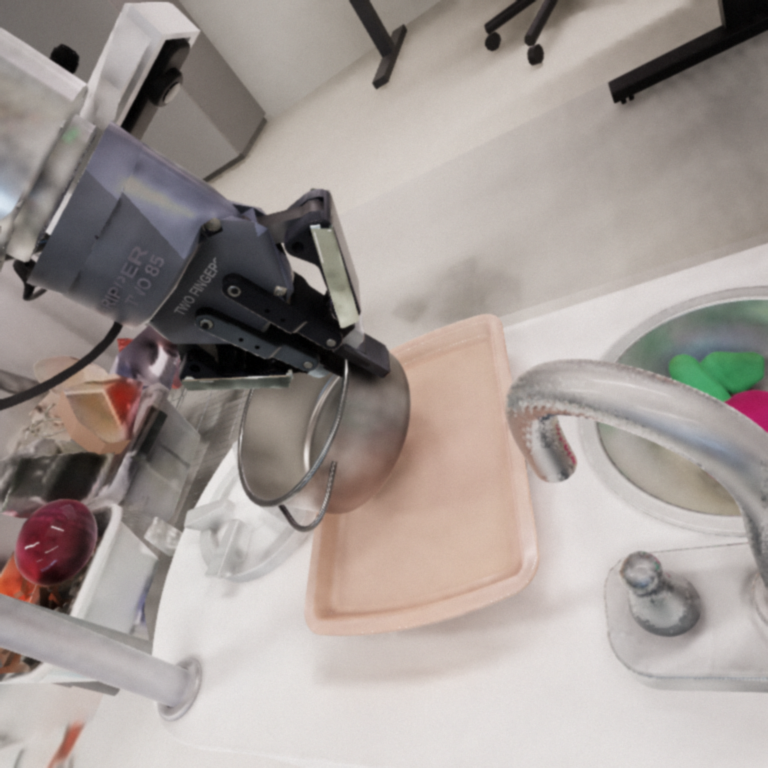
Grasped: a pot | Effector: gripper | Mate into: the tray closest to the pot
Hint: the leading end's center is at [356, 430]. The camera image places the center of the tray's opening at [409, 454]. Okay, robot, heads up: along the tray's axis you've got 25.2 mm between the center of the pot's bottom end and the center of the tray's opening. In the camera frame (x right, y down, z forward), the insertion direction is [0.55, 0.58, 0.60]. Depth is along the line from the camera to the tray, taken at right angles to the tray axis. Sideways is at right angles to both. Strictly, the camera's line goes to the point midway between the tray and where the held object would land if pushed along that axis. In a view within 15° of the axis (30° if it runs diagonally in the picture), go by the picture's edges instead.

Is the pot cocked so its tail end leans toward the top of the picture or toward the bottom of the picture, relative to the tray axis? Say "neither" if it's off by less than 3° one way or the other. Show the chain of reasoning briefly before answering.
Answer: Leading end at [356, 430]
50 mm back along its center line: [293, 408]
If it were straight, that would be at [309, 386]
The difference has a component of 27.4 px toward the bottom of the picture
At about 1.64 px/mm, that's 27.4 / 1.64 = 16.7 mm
Its tail end leans asin(16.7 / 50) = 20° that way, so its leading end points toward the top of the picture
Answer: Down
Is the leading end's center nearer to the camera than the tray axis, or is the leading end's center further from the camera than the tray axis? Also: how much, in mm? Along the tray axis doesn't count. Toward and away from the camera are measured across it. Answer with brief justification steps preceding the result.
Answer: Leading end at [356, 430], tray at [409, 454]
Gap along the axis ≈ 25.2 mm
Pushed straight in, it lands at [377, 449]
Its miss has a component of 27.0 px further from the camera
Scale that way ≈ 1.0 px/mm
Offset = 27.0 / 1.0 = 27.0 mm
Answer: Further, 27.0 mm
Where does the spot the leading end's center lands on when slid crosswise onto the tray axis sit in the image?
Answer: [388, 434]
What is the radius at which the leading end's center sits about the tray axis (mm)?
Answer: 29.6 mm
